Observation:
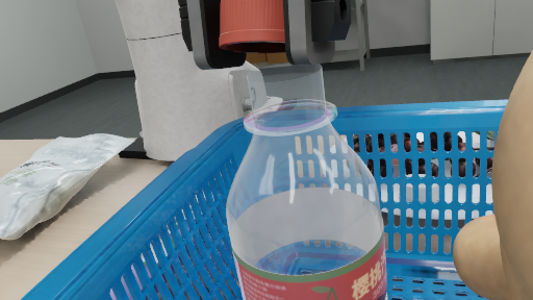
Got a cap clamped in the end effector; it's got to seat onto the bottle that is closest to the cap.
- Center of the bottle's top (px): (289, 113)
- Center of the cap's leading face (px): (263, 47)
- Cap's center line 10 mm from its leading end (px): (264, 16)
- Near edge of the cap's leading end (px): (264, 41)
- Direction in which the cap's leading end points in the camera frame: [-0.01, 1.00, 0.10]
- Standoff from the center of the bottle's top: 23 mm

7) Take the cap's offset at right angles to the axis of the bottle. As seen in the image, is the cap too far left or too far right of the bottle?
Too far left

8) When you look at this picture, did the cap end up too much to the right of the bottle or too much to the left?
left

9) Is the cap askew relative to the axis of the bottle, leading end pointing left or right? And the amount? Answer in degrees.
9° left

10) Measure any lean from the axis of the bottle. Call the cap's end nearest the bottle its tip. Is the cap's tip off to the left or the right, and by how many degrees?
The left, 9°

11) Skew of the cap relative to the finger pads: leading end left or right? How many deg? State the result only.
0°

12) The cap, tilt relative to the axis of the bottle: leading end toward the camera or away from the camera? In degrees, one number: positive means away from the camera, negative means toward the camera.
-18

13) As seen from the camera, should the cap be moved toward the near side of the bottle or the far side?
near

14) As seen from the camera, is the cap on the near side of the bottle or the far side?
far
